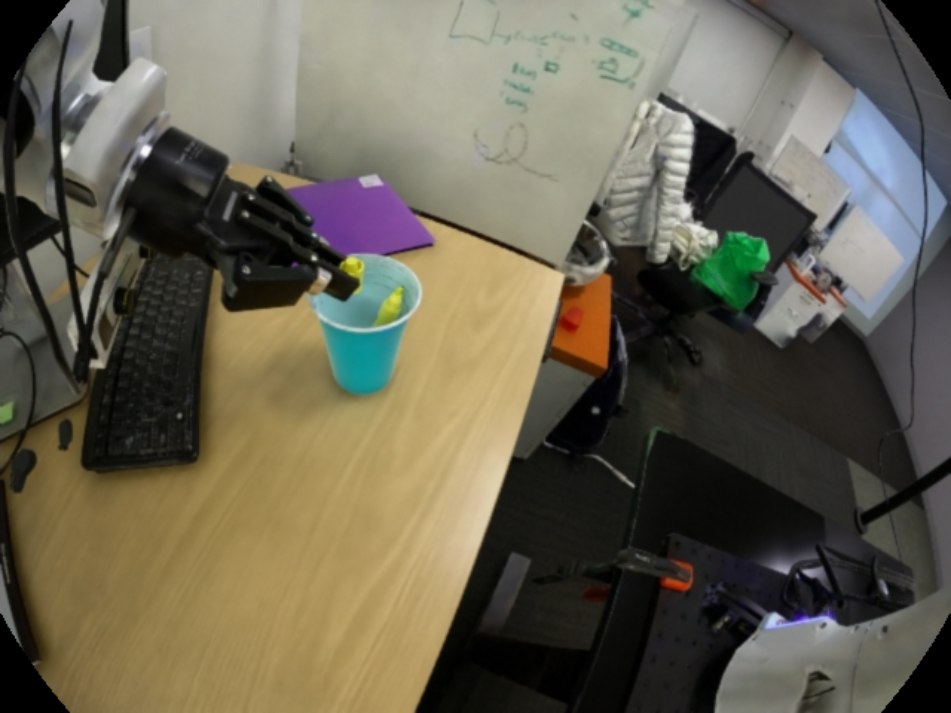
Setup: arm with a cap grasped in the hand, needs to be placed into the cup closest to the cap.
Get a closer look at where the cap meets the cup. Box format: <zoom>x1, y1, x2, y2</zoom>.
<zoom>220, 210, 440, 430</zoom>
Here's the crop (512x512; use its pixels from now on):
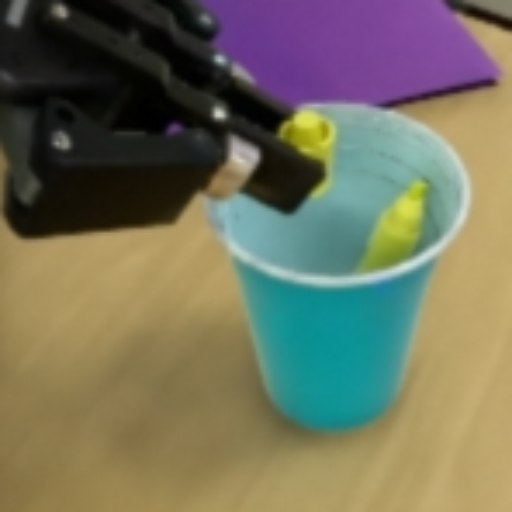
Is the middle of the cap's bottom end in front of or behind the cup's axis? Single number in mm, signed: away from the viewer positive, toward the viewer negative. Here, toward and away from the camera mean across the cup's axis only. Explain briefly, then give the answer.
Bottom at [309, 182], cup at [336, 181]
Gap along the axis ≈ 7.4 mm
Pushed straight in, it lands at [309, 198]
Its miss has a component of 17.4 px toward the viewer
Scale that way ≈ 1.91 px/mm
Offset = 17.4 / 1.91 = 9.1 mm
Final answer: -9.1
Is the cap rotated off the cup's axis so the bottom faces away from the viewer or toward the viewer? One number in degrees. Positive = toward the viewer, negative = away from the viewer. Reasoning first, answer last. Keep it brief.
If it were straight, the cap would be seen about 48° from end-on
It's seen about 48° from end-on
Its upper end leans 48 - 48 = 0°
Final answer: 0
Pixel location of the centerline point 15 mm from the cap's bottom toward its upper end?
[307, 149]
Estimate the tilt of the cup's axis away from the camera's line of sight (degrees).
48
